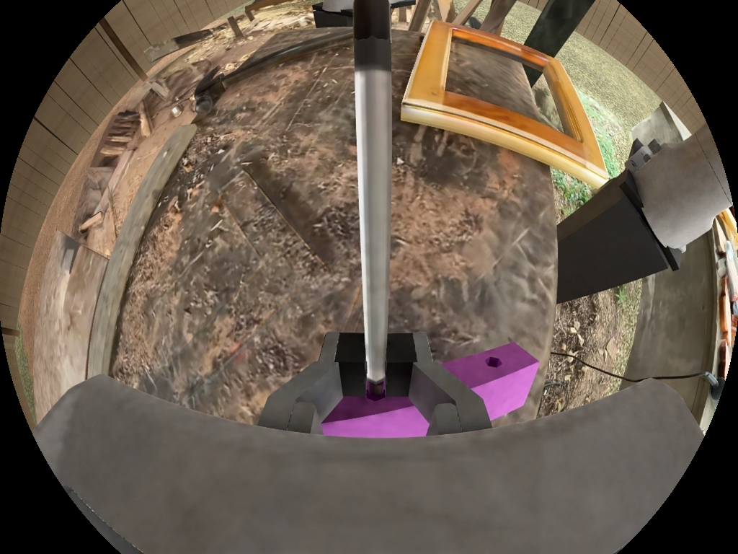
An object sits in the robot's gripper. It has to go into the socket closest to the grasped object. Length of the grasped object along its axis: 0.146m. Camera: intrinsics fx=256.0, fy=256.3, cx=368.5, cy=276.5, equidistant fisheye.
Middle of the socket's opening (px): [375, 393]
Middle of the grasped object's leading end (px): [376, 391]
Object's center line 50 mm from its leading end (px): [376, 311]
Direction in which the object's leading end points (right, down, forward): [0.02, 0.81, 0.58]
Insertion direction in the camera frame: [0.04, 0.95, 0.31]
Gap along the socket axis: 1 mm
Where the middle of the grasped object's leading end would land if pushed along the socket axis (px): [376, 393]
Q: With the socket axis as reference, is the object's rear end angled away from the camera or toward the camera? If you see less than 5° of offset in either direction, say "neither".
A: Toward
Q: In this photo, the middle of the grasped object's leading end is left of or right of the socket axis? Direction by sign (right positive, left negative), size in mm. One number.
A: 0
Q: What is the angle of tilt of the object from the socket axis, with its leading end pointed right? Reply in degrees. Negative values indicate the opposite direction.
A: -1.0
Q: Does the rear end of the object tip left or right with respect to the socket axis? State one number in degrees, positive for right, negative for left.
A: 1.0
